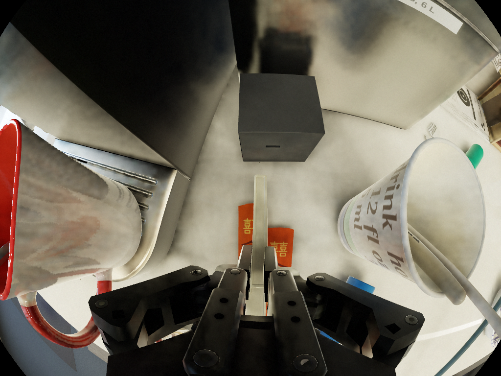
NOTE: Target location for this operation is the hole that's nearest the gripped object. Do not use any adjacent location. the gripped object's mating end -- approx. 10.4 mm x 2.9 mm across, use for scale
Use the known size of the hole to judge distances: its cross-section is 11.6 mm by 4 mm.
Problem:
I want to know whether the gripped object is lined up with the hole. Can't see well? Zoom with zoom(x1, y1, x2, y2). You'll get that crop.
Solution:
zoom(200, 120, 310, 230)
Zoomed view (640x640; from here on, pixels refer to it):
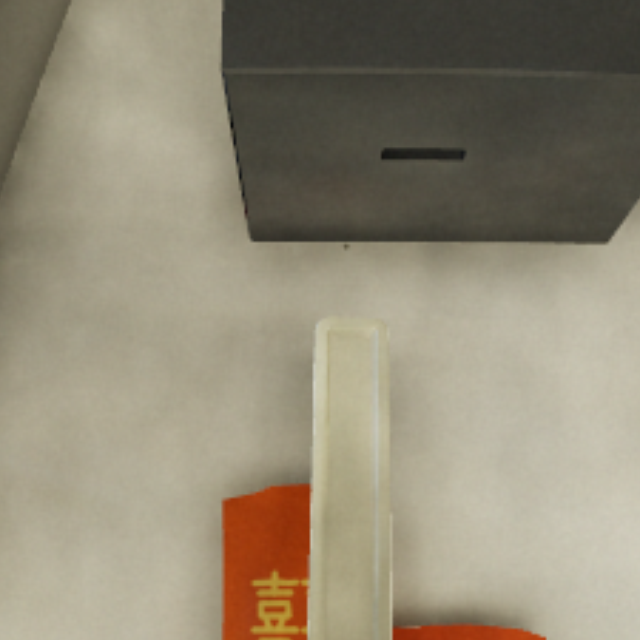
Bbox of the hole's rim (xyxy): [380, 148, 466, 160]
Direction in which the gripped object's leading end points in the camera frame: [0.02, -0.98, 0.22]
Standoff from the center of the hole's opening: 24 mm
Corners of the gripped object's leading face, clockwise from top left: (315, 316), (388, 318), (387, 324), (315, 322)
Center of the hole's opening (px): (423, 154)

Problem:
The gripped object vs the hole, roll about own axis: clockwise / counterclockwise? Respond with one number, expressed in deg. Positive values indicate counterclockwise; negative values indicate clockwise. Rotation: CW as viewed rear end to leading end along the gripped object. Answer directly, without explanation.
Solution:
-1

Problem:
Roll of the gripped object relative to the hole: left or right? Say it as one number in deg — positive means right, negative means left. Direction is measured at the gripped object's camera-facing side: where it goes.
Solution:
1
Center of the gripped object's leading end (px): (351, 320)
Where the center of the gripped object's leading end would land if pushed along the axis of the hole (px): (349, 152)
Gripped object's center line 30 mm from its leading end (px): (349, 550)

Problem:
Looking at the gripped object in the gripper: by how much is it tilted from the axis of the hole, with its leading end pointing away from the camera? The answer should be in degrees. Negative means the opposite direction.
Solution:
1
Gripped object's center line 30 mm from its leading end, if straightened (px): (353, 551)
